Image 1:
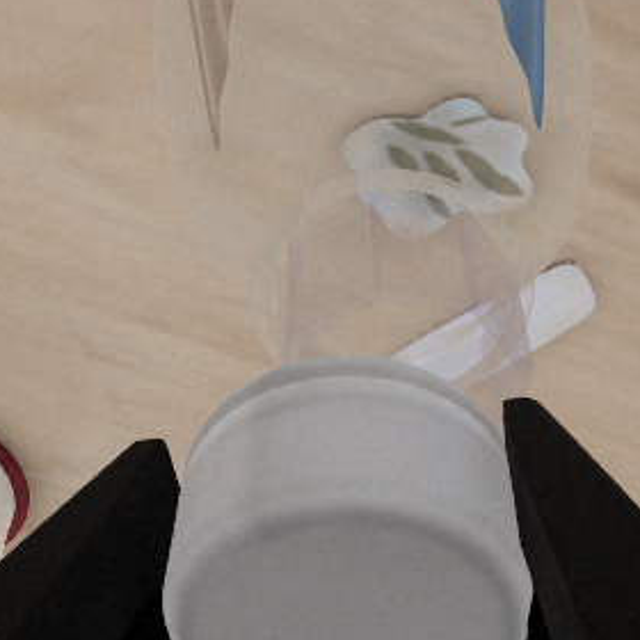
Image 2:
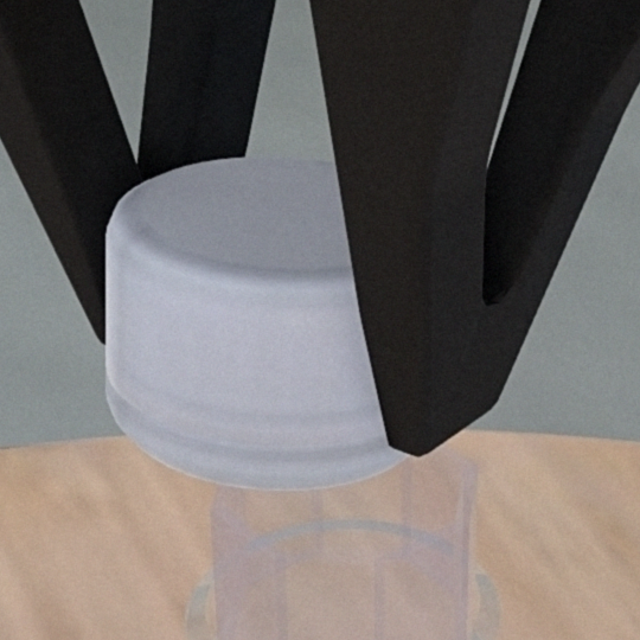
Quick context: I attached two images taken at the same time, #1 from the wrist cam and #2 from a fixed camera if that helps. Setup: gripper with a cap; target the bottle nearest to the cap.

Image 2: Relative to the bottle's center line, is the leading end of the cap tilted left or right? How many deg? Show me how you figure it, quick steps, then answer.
Leading end at (273, 418)
20 mm back along its center line: (282, 227)
If it were straight, that would be at (266, 236)
The difference has a component of 16.3 px right
At about 10.82 px/mm, that's 16.3 / 10.82 = 1.5 mm
Its rear end leans asin(1.5 / 20) = 4° that way, so its leading end points left
So: left, 4 deg
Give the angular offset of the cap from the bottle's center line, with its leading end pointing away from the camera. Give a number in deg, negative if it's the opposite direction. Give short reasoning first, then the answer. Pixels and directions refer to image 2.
If it were straight, the cap would be seen about 57° from end-on
It's seen about 63° from end-on
Its rear end leans 63 - 57 = 6° away from the camera, so its leading end points toward the camera
So: -6
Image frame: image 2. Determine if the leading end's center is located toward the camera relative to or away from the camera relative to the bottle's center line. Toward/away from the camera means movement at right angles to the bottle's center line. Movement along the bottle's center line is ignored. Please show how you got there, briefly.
Image 2: leading end at (273, 418), bottle at (345, 486)
Image 1: leading end at (348, 476), bottle at (402, 394)
Let g be the gap along the axis, d the offset away from image 2's camera, and s the offset to the right in image 2
s ≈ -6.8 mm
In image 2 it looks 6.7 mm out along the axis: 0.82 g + 0.57 d + 0.01 s = 6.7
In image 1 it looks 7.8 mm out along the axis: 0.69 g - 0.56 d - 0.46 s = 7.8
Solving: g = 7.6 mm, d = 1.0 mm
So: away
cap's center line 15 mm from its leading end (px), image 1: (348, 584)
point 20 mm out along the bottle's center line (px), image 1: (412, 547)
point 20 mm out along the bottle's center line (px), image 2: (342, 311)
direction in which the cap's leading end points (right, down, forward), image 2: [-0.06, 0.89, 0.45]
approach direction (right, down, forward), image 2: [0.01, 0.84, 0.54]
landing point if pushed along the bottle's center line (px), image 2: (276, 482)
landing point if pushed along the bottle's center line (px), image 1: (347, 422)
